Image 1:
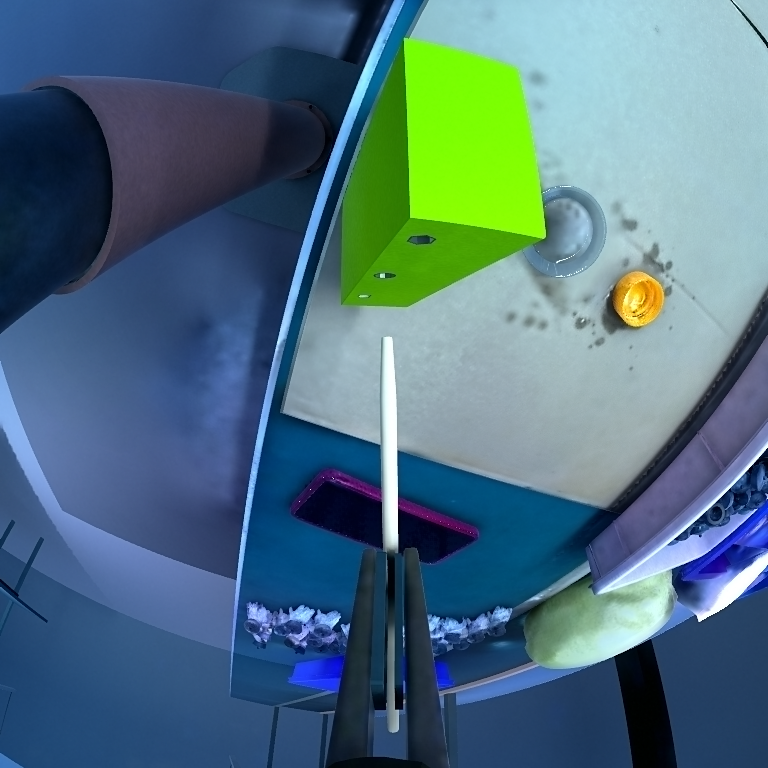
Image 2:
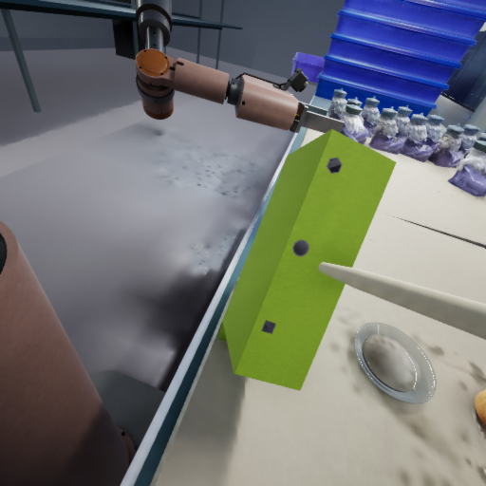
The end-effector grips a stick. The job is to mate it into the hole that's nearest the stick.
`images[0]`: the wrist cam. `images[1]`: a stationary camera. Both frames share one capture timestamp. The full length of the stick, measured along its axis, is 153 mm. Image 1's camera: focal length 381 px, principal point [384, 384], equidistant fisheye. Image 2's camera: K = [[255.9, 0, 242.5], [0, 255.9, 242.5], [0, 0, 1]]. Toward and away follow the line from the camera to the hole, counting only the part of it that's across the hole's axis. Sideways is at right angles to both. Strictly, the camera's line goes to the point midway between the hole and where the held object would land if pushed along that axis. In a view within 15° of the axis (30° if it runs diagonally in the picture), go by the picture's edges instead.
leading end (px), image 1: [386, 336]
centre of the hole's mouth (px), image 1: [384, 275]
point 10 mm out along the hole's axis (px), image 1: [384, 309]
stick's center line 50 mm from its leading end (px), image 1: [389, 503]
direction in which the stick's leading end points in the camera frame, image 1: [-0.02, -1.00, 0.02]
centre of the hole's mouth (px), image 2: [300, 248]
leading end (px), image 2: [322, 267]
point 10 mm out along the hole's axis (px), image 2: [312, 252]
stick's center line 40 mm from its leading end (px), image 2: [446, 308]
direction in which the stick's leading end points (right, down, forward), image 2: [-0.19, -0.07, 0.98]
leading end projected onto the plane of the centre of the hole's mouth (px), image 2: [300, 256]
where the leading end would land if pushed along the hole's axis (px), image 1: [386, 278]
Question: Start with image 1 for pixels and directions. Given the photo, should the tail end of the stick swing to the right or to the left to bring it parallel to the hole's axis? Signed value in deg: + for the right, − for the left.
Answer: -1
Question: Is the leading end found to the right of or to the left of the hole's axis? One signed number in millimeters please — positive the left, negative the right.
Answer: -0.5
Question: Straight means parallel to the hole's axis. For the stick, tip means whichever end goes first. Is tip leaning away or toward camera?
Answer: away
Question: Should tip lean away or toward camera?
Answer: toward
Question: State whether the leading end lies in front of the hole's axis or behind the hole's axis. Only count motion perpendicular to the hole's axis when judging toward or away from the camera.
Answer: behind
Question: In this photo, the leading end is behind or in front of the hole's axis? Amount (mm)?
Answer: behind, 3.3 mm
